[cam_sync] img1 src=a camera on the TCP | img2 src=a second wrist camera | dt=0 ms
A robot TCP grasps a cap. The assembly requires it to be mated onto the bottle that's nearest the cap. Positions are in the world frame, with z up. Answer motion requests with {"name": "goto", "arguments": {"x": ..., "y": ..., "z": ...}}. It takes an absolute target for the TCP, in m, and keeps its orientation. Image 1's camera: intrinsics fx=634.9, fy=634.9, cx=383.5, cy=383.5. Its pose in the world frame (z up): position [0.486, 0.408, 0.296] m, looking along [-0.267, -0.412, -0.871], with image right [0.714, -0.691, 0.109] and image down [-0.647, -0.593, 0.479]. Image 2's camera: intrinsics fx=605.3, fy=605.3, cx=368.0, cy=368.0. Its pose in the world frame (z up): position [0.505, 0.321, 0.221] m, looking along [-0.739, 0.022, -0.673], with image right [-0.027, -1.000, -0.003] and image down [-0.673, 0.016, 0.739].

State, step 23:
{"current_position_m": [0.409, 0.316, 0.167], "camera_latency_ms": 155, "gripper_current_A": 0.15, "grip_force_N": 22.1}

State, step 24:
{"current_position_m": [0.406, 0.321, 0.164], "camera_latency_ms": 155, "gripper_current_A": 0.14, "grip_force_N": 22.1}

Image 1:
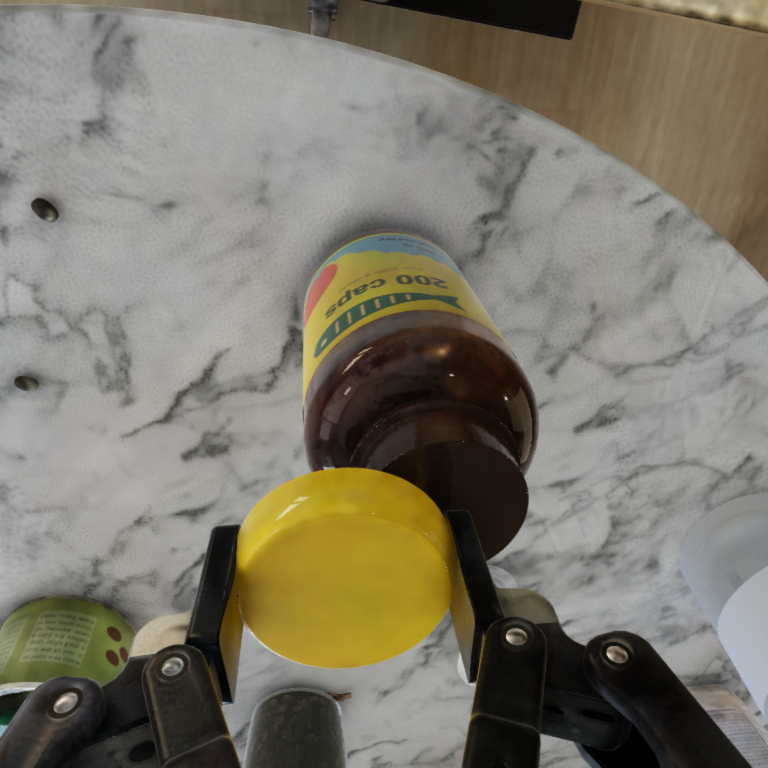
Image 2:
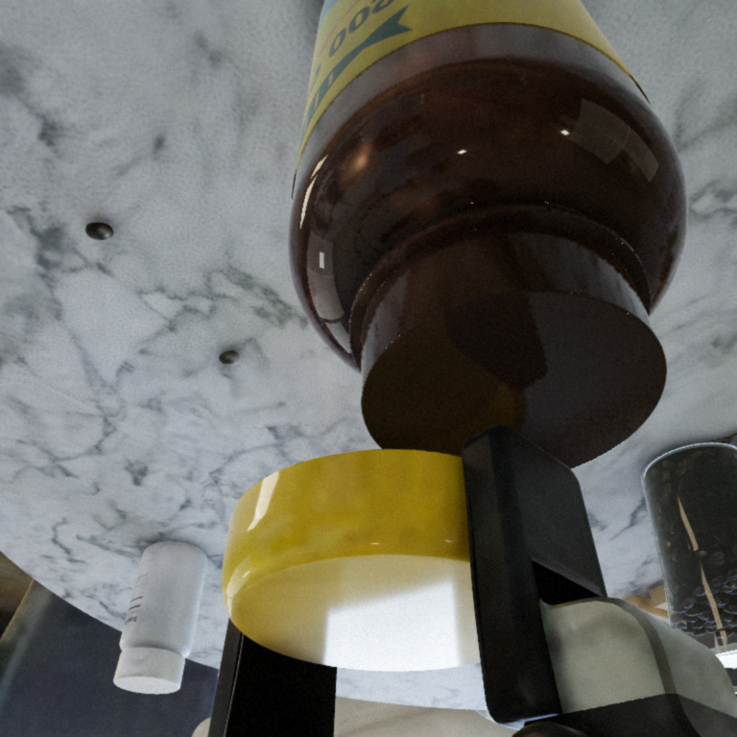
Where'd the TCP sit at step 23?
[0.409, 0.316, 0.167]
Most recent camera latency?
155 ms
